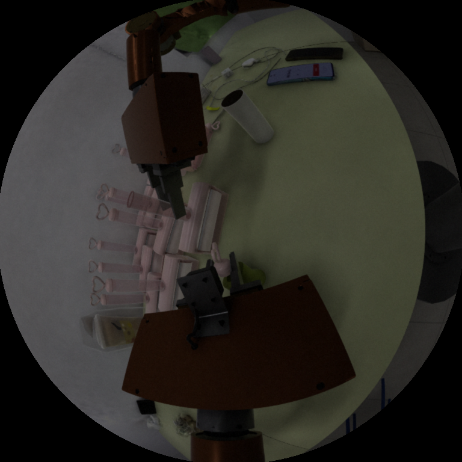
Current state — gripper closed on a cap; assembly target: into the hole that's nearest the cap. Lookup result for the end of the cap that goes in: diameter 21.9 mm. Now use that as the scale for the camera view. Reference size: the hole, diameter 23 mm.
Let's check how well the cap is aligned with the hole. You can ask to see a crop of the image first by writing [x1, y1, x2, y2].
[150, 210, 250, 310]
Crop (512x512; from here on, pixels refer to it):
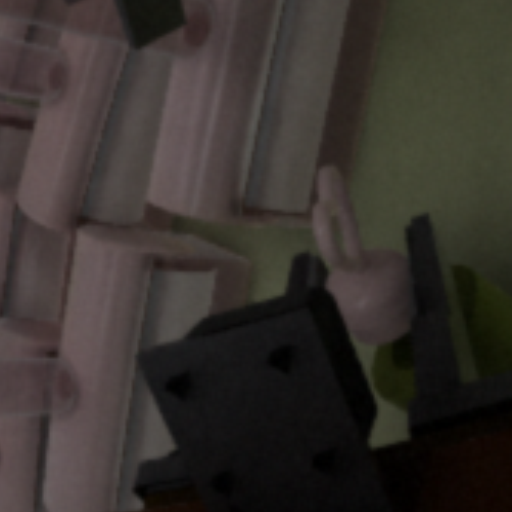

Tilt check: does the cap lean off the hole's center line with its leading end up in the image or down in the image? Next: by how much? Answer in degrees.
down, 22 degrees

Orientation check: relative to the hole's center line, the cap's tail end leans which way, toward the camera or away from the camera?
toward

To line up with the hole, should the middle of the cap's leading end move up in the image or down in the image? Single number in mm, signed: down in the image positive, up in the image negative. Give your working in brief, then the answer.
Leading end at [385, 317], hole at [422, 330]
Gap along the axis ≈ 11.3 mm
Pushed straight in, it lands at [420, 340]
Its miss has a component of 9.5 px down in the image
Scale that way ≈ 4.01 px/mm
Offset = 9.5 / 4.01 = 2.4 mm
Final answer: -2.4
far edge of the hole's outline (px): [405, 319]
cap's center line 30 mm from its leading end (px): [336, 222]
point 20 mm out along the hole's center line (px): [361, 288]
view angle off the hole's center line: 63 degrees
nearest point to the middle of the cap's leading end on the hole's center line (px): [388, 307]
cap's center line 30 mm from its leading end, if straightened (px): [287, 249]
